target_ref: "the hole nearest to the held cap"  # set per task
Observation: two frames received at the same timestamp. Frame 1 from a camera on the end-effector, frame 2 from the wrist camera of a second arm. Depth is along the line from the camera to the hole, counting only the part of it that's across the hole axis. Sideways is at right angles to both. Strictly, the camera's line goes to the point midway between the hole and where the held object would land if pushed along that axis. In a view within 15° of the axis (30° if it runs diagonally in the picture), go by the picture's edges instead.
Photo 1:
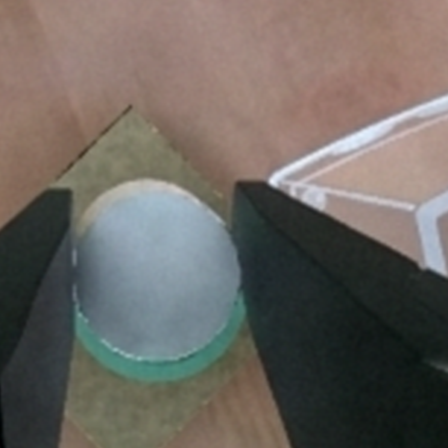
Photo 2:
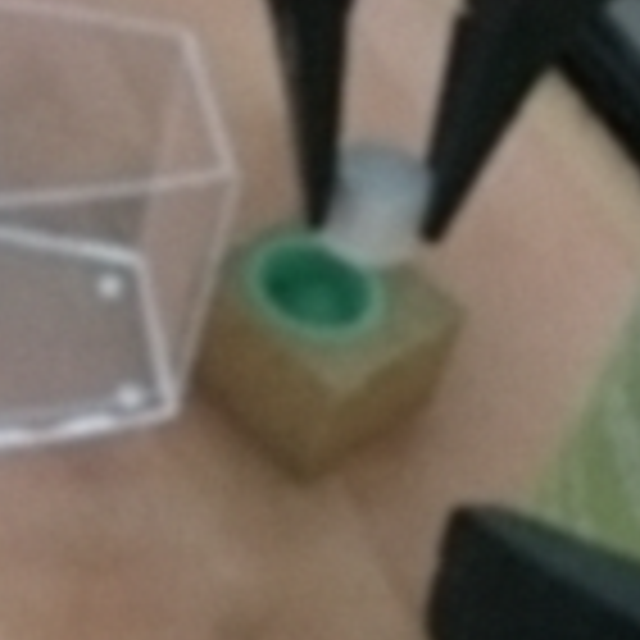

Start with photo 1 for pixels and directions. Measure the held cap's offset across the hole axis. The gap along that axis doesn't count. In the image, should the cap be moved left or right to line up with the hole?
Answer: Right
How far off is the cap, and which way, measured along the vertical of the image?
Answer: 10.7 mm toward the top
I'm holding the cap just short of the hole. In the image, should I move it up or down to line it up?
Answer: down
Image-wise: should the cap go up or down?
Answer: Down
